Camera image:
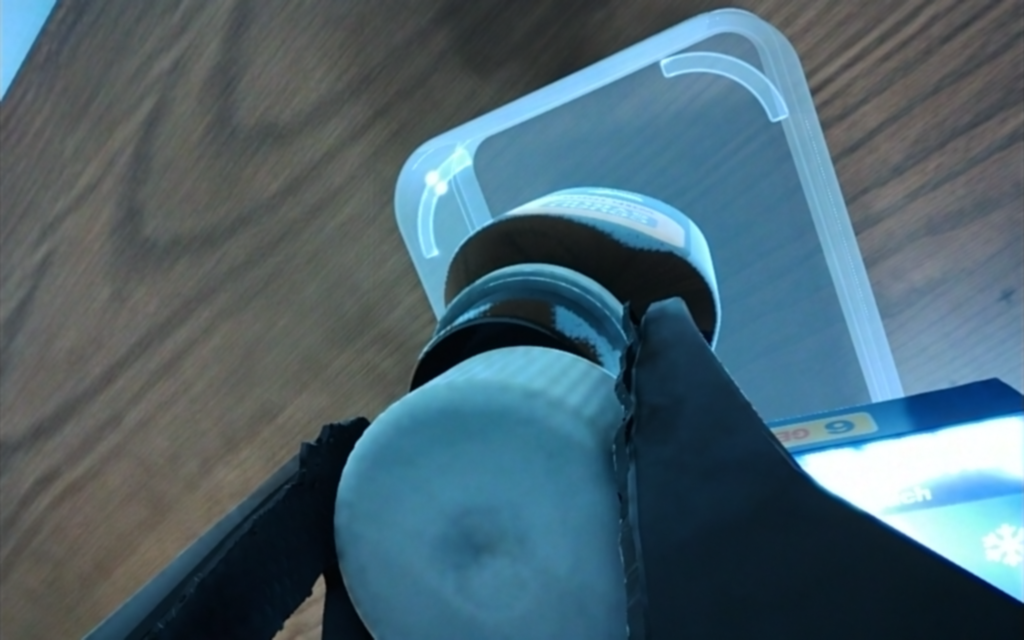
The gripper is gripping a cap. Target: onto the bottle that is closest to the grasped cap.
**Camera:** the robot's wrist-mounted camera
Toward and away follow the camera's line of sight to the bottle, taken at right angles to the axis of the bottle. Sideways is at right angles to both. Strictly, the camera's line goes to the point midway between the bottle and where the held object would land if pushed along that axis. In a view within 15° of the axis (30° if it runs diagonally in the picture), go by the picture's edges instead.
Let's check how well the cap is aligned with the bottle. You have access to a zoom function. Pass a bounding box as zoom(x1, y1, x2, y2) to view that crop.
zoom(250, 70, 820, 640)
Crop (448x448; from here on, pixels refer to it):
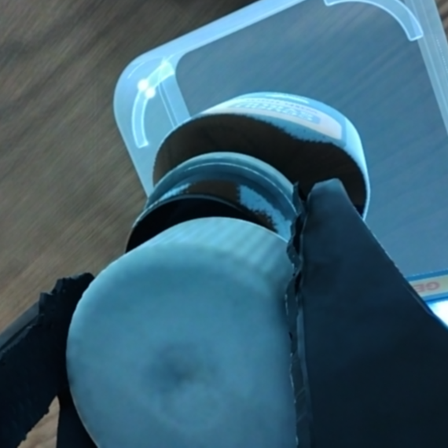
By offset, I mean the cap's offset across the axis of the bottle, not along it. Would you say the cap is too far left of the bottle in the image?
No
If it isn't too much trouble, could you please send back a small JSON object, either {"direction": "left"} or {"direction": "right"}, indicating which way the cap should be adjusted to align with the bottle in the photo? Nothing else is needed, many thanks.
{"direction": "left"}
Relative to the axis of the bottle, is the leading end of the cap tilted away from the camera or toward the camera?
away
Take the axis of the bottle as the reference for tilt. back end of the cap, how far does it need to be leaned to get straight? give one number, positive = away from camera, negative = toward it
+6°
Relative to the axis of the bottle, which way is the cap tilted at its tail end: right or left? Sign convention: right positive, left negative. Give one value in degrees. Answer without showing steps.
-5
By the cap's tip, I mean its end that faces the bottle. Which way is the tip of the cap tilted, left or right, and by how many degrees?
Right, 5 degrees
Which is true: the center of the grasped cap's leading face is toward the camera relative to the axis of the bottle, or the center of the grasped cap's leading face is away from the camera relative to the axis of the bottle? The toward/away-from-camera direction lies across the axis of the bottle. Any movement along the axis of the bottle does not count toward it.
away
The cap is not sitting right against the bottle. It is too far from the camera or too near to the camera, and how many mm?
Too far from the camera, by 1.5 mm.
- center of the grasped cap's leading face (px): [222, 328]
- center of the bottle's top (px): [200, 276]
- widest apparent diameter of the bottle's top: 172 px
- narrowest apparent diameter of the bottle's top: 150 px
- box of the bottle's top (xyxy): [120, 194, 286, 352]
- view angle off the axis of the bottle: 29°
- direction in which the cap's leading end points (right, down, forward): [0.29, -0.13, 0.95]
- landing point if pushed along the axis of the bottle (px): [232, 304]
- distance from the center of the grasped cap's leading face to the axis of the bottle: 6.3 mm
